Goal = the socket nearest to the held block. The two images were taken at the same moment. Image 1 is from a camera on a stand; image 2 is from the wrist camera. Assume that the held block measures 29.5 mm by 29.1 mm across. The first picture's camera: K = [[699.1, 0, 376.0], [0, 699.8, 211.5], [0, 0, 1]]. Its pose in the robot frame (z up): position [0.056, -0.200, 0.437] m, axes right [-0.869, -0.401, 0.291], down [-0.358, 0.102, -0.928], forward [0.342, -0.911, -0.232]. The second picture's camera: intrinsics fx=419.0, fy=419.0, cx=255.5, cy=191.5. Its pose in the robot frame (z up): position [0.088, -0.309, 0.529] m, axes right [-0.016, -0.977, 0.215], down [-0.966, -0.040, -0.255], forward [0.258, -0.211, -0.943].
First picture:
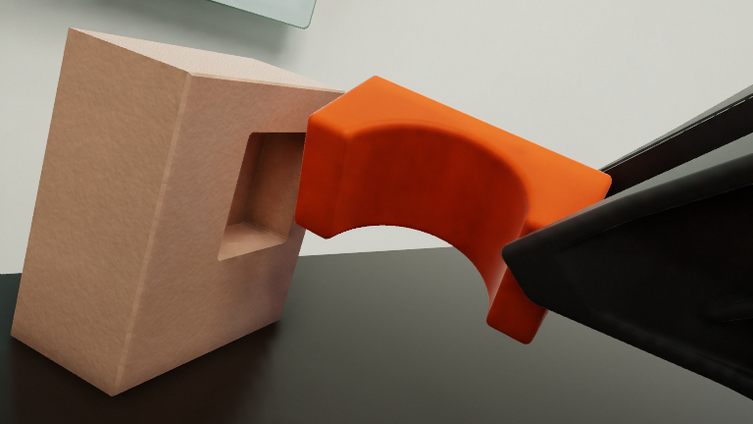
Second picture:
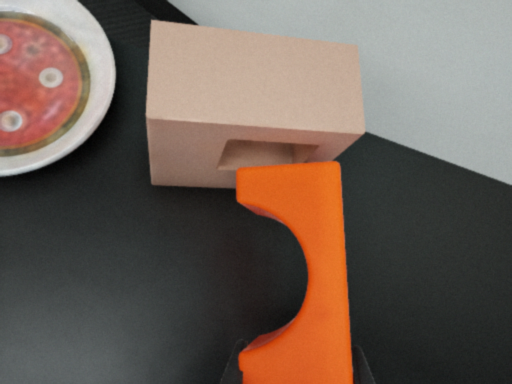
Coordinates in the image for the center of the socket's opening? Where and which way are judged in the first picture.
(269, 193)

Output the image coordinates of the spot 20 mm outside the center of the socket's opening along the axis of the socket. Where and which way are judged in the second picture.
(265, 214)

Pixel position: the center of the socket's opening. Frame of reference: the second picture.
(264, 158)

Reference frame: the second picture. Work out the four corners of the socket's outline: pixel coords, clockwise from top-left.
(227, 138), (320, 145), (292, 173), (215, 169)

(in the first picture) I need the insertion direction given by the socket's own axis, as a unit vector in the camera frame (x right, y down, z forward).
[-0.87, -0.36, 0.34]

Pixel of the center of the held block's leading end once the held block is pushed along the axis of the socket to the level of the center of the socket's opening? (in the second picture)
(290, 143)

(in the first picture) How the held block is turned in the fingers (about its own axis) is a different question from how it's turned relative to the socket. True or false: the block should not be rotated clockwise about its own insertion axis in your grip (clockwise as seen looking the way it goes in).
False

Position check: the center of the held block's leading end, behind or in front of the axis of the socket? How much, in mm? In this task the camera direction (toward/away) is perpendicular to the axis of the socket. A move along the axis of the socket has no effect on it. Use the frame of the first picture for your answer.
behind, 1.4 mm

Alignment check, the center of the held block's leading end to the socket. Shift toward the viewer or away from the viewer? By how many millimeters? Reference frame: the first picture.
toward, 1.4 mm

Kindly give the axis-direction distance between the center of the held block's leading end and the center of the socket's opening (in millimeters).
10.3 mm

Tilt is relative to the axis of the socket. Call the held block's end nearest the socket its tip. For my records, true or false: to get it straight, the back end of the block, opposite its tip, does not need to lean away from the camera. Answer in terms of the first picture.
True

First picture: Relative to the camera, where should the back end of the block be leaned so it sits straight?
Toward the camera

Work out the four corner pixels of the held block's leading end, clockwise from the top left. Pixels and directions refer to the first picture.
(305, 114), (374, 71), (354, 172), (290, 224)

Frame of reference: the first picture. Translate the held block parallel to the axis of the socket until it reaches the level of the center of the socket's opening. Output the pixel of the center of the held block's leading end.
(296, 133)

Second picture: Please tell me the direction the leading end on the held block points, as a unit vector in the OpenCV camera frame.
[-0.02, -0.98, 0.18]

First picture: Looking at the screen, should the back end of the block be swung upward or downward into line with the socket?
upward

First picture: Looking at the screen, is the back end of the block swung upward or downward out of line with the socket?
downward

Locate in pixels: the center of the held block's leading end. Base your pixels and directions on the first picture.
(333, 147)

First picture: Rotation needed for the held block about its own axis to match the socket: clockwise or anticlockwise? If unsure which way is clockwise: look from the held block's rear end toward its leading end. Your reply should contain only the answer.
clockwise

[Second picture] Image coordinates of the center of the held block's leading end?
(291, 174)

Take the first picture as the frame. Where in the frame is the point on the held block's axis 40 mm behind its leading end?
(485, 219)

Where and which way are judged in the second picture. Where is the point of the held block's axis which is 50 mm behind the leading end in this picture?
(298, 343)
